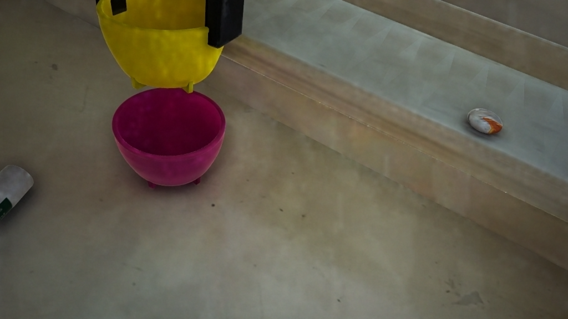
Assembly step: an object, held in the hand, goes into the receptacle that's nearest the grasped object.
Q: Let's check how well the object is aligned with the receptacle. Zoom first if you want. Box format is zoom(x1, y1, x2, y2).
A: zoom(30, 0, 250, 220)
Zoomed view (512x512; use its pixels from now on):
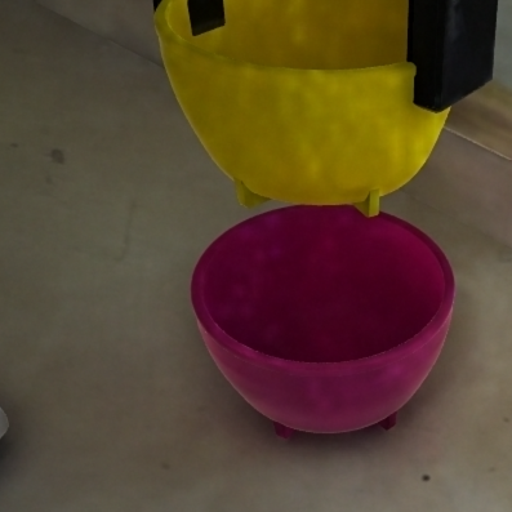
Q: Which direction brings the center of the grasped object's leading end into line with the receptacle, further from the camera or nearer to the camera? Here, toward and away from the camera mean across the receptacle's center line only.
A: nearer
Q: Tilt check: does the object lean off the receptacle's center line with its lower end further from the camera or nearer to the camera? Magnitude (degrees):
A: nearer, 7°
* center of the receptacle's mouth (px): (326, 278)
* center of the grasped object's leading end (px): (323, 172)
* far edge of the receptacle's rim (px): (322, 206)
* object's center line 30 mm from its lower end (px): (315, 37)
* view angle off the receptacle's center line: 49°
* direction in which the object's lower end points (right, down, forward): [-0.12, 0.78, 0.61]
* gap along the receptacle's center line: 23.2 mm
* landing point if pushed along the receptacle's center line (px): (327, 254)
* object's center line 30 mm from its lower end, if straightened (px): (315, 45)
